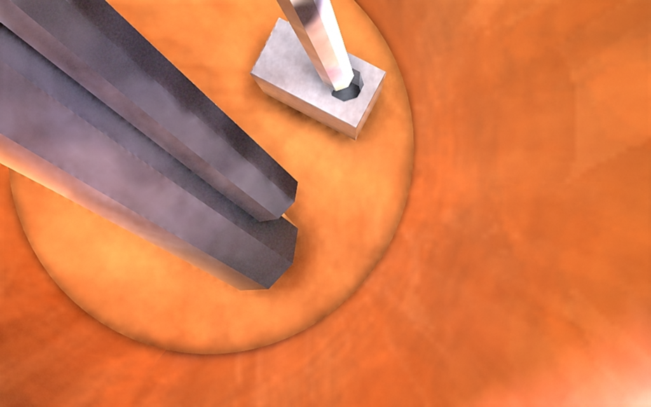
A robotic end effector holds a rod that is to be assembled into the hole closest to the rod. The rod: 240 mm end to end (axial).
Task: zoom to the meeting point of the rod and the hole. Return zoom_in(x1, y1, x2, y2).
zoom_in(300, 20, 400, 120)
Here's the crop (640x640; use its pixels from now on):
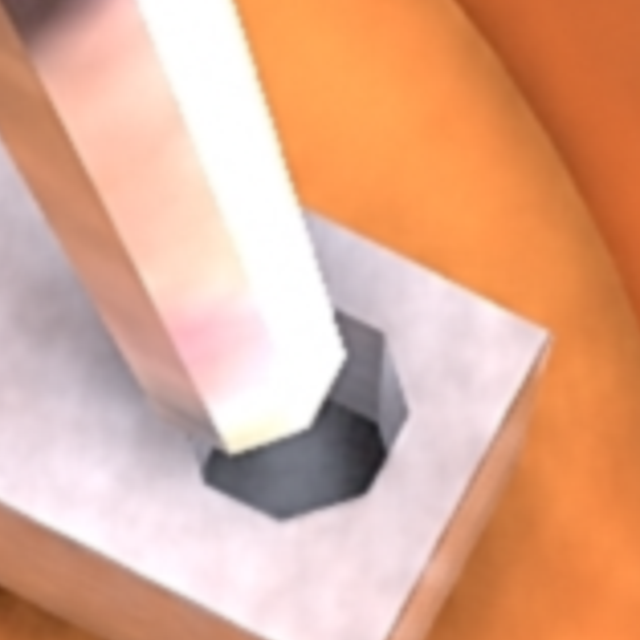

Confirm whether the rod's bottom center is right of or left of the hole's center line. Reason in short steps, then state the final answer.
Bottom at (242, 352), hole at (294, 408)
Gap along the axis ≈ 1.6 mm
Pushed straight in, it lands at (243, 361)
Its miss has a component of 48.2 px left
Scale that way ≈ 19.99 px/mm
Offset = 48.2 / 19.99 = 2.4 mm
Final answer: Left

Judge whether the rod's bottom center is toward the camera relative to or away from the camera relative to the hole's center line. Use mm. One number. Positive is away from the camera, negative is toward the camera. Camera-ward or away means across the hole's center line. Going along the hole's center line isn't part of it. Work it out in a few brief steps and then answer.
Bottom at (242, 352), hole at (294, 408)
Gap along the axis ≈ 1.6 mm
Pushed straight in, it lands at (243, 361)
Its miss has a component of 50.5 px away from the camera
Scale that way ≈ 19.75 px/mm
Offset = 50.5 / 19.75 = 2.6 mm
Final answer: 2.6
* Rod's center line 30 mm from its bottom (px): (118, 123)
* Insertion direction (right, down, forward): [0.06, 0.01, 1.00]
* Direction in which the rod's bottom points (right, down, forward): [0.19, 0.01, 0.98]
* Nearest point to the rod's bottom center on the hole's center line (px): (293, 399)
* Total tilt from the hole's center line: 8°
